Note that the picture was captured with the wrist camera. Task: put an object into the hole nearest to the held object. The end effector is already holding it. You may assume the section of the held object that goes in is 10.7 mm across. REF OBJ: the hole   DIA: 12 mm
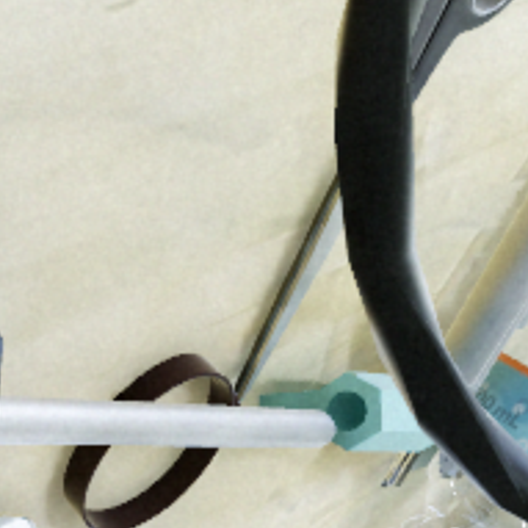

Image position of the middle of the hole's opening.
(346, 411)

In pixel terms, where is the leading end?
(321, 429)

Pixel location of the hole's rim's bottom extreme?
(345, 431)

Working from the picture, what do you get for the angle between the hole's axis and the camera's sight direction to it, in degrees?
26

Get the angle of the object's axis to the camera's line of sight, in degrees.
28

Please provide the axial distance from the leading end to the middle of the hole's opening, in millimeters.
15

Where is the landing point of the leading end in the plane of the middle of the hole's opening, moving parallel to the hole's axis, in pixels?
(345, 429)

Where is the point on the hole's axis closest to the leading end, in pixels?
(321, 409)

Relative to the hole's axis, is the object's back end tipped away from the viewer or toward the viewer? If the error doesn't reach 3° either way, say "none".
none

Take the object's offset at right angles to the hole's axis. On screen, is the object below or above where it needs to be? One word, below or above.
below

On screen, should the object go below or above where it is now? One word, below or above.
above
